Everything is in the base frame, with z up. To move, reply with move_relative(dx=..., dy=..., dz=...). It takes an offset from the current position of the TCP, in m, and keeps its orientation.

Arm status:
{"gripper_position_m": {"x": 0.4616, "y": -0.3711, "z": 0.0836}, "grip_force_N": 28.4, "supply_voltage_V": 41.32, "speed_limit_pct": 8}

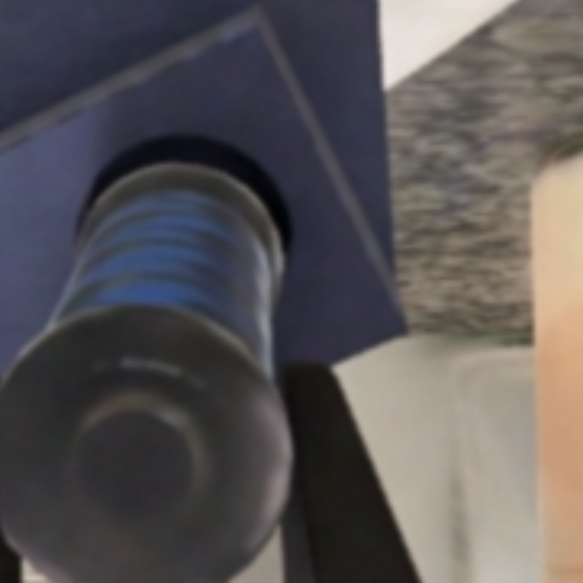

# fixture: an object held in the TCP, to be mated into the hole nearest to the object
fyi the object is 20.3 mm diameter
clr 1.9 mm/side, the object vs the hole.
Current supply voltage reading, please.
41.32 V
